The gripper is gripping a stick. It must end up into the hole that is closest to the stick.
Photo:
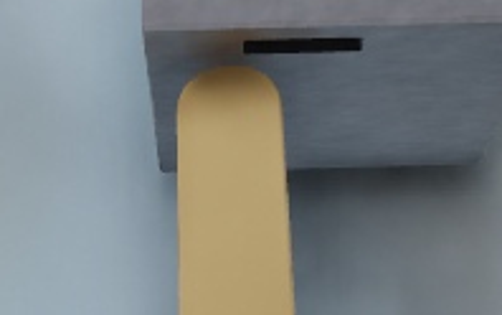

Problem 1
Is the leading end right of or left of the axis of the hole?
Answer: Left
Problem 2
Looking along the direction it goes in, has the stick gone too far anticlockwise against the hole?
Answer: Yes
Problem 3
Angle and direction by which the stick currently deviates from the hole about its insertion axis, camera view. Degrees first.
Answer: 7° counterclockwise
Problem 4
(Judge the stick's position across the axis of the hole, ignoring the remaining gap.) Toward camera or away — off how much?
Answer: 2.9 mm away from the camera.
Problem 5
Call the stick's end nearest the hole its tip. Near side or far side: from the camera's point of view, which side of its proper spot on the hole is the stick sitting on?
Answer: Far side
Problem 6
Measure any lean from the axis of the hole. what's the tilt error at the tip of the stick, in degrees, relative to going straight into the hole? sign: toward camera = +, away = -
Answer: -6°
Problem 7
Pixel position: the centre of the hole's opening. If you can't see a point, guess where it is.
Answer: (303, 45)
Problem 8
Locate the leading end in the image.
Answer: (228, 70)
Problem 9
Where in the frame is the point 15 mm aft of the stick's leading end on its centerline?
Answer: (233, 225)
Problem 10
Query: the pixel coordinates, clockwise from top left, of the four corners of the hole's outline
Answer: (243, 40), (364, 37), (361, 51), (243, 54)
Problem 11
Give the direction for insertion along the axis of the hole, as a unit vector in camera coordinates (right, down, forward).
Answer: [-0.03, -0.85, 0.53]
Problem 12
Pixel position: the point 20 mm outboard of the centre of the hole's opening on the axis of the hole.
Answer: (316, 267)
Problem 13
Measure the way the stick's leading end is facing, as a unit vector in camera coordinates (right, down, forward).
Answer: [-0.04, -0.79, 0.62]
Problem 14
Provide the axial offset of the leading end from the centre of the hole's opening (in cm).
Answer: 0.09 cm
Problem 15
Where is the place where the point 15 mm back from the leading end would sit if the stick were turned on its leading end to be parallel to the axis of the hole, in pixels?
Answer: (232, 231)
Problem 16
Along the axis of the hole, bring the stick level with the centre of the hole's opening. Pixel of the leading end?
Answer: (227, 60)
